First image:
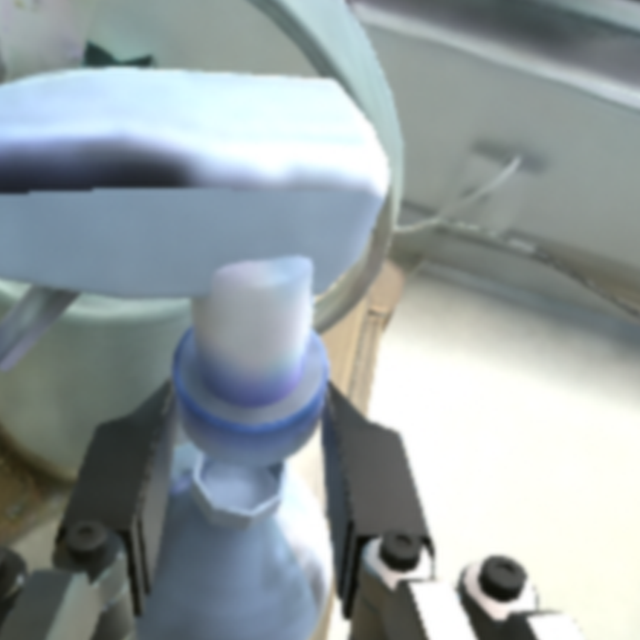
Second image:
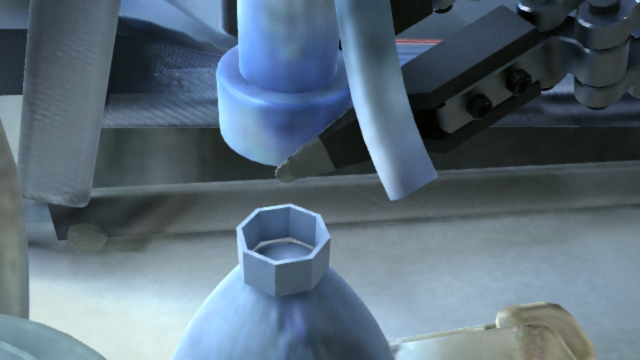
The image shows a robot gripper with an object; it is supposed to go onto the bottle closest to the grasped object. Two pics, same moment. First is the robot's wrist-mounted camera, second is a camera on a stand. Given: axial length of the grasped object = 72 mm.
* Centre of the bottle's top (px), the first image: (241, 470)
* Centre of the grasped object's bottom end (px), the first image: (249, 402)
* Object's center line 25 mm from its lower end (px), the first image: (251, 334)
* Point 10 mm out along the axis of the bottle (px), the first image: (246, 454)
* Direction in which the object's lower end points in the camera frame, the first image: [-0.01, 0.52, 0.86]
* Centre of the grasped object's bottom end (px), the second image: (286, 124)
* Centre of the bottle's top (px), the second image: (283, 232)
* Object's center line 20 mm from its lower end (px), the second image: (288, 51)
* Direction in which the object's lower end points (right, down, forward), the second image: [-0.06, 0.75, 0.66]
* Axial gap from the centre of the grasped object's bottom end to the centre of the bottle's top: 36.6 mm
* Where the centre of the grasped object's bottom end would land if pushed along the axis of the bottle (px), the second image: (286, 238)
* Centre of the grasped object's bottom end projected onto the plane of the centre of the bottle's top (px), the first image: (231, 468)

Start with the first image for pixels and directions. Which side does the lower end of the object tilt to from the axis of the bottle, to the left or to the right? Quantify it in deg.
Right, 7°

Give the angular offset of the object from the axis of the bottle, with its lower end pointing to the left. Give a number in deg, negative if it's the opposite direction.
-7

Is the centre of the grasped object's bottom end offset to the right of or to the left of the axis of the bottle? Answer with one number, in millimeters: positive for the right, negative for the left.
-2.7

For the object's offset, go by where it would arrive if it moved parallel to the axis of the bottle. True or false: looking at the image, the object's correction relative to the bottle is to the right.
True

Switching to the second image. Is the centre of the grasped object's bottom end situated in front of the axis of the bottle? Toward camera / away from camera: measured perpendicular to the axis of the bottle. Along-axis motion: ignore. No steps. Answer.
Yes

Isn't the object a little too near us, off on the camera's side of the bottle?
Yes
